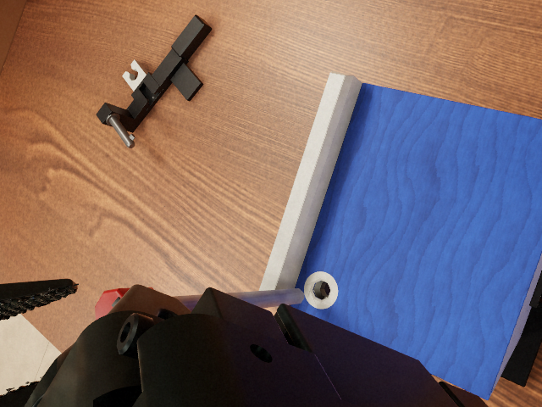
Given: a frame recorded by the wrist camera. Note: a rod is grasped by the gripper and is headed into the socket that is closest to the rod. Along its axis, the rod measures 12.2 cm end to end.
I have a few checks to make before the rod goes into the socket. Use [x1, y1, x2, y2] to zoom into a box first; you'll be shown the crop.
[260, 250, 360, 350]
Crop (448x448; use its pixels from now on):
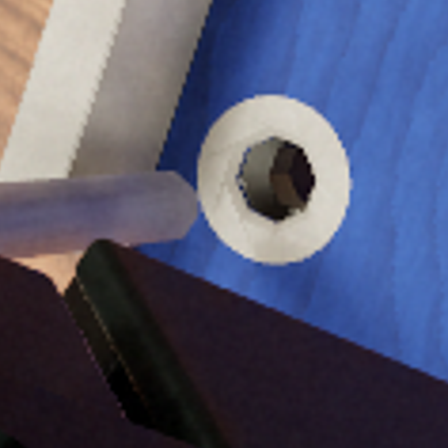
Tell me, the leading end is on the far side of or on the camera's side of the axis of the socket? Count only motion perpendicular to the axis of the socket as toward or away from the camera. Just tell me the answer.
Far side
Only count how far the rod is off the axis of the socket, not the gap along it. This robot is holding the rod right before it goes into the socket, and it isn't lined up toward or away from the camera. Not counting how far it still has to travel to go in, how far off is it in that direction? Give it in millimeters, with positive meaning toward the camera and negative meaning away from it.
-6.0 mm
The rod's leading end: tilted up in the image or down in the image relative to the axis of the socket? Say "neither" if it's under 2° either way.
neither
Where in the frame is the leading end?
(186, 204)
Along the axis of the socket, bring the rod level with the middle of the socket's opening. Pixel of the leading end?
(224, 199)
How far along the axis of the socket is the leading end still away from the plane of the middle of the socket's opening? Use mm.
9.7 mm
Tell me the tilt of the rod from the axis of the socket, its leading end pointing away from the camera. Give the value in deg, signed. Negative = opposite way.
1
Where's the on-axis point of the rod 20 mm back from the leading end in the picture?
(100, 212)
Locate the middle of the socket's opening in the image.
(272, 179)
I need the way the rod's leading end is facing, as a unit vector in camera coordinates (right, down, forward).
[0.47, 0.12, 0.87]
